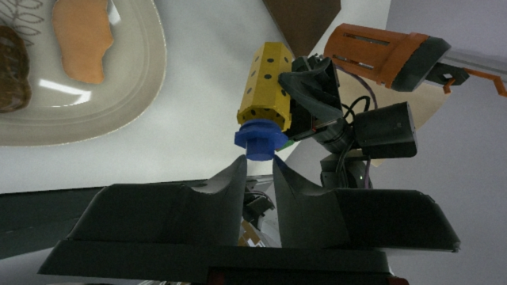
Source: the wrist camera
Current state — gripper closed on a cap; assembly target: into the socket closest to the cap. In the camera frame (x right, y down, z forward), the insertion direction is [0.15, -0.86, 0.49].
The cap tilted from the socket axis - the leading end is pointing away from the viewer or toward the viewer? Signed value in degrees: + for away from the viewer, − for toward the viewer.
-8.9
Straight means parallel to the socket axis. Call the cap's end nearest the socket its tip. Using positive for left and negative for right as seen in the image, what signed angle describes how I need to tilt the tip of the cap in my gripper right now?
-7.3°
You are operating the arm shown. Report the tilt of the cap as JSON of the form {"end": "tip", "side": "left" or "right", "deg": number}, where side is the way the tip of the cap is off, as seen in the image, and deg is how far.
{"end": "tip", "side": "left", "deg": 7.3}
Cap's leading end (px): (260, 127)
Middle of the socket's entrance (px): (263, 122)
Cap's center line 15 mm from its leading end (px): (259, 142)
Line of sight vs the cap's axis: 63.5 degrees
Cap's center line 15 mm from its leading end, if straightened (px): (258, 141)
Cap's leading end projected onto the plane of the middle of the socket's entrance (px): (261, 122)
